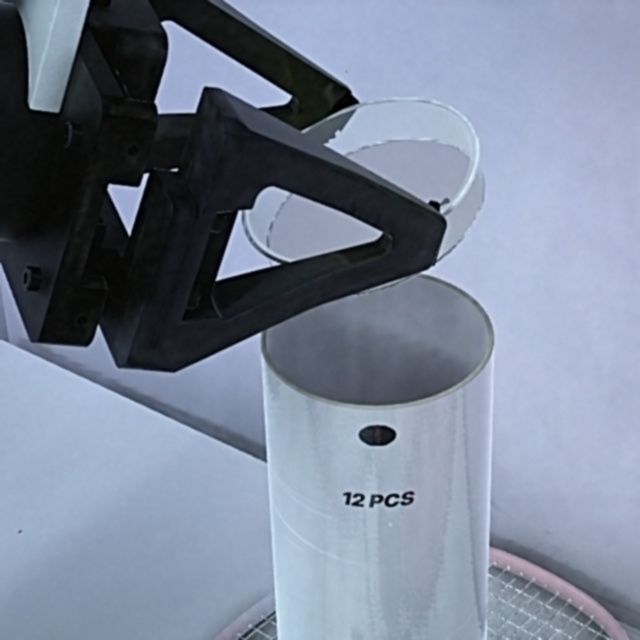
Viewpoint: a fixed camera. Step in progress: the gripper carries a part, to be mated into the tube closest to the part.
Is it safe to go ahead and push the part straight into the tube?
No. Tilt the part's back end 17.9° right and 6.3° away from the camera, pivoting on its bottom. Move the part 1 mm away from the camera. Then slide it straight in.

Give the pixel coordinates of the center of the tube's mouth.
[377, 335]

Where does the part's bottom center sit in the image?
[374, 215]

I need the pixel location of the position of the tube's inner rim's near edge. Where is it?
[378, 405]

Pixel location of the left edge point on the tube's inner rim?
[265, 337]

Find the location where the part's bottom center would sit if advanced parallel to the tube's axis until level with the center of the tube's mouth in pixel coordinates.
[377, 337]
